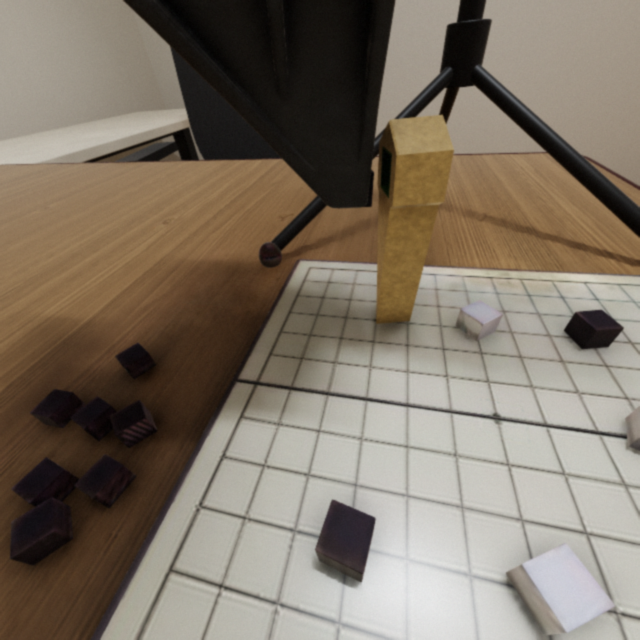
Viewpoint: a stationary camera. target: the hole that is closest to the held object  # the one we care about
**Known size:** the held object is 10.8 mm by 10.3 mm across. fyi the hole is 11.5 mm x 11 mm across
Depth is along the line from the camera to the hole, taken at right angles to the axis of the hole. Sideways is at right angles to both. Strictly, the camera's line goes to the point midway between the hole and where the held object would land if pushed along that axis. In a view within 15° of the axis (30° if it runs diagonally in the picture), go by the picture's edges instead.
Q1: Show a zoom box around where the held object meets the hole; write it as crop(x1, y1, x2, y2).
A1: crop(310, 110, 430, 230)
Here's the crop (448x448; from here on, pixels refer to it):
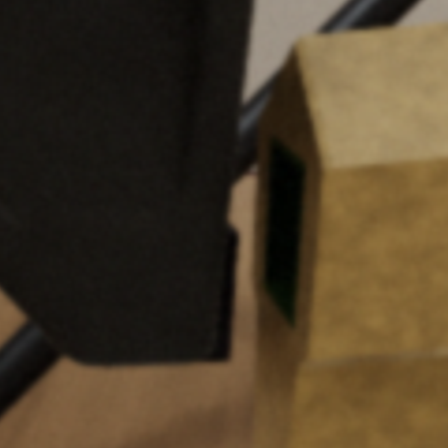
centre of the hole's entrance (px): (282,231)
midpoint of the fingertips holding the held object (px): (128,340)
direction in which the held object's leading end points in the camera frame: [1.00, -0.06, 0.01]
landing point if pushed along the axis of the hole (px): (273,277)
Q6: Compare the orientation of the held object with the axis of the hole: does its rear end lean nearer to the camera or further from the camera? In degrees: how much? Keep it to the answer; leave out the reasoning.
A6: 0 degrees
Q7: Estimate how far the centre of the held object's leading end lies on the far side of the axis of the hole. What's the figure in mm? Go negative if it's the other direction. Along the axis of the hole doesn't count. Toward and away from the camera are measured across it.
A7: 3.3
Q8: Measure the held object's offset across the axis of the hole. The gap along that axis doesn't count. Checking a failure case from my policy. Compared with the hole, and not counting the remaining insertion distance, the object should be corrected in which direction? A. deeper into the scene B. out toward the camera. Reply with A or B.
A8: B
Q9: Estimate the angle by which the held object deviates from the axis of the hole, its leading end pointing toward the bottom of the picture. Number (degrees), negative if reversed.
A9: 2
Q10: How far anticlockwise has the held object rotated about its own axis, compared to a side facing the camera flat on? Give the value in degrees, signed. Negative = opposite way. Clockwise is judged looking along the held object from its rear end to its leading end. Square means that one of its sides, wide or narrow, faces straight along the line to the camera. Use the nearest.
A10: -15
